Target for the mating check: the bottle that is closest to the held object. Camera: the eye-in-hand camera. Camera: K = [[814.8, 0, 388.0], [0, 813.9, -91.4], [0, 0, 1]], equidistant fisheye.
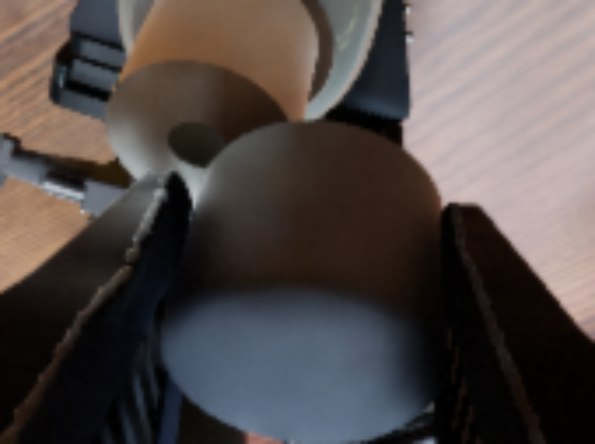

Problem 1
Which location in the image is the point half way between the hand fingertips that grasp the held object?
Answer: (318, 233)

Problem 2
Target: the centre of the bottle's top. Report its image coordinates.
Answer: (197, 144)

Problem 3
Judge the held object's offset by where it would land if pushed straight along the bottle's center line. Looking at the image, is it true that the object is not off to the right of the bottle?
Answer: No

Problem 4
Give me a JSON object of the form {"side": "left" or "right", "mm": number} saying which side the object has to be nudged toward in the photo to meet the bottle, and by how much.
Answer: {"side": "left", "mm": 17.8}

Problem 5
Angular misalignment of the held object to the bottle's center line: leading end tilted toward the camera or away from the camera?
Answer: Away

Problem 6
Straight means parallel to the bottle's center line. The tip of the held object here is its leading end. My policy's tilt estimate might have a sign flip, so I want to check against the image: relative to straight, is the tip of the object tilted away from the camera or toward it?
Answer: The tip is tilted away from the camera.

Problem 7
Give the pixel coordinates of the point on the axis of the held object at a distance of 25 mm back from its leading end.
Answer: (302, 367)

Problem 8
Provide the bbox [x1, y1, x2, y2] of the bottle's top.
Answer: [104, 63, 295, 214]

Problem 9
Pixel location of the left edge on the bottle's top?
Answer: (102, 119)

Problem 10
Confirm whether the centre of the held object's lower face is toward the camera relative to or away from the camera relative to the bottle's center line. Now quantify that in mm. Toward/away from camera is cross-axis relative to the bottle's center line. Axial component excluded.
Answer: Away, 3.9 mm

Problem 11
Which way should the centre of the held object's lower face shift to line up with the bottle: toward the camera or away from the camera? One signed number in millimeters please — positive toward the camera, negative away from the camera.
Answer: 3.9

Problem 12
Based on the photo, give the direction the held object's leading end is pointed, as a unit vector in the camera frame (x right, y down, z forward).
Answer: [0.01, -0.35, 0.94]

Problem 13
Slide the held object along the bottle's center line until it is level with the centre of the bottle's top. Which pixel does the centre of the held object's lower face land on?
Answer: (323, 195)

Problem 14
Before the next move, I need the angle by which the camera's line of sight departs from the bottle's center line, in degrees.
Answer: 43°

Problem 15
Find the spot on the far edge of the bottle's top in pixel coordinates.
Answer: (187, 211)

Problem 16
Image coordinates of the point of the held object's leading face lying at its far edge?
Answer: (297, 296)

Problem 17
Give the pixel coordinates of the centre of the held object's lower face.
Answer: (320, 218)

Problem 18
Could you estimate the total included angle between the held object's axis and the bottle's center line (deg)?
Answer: 4°
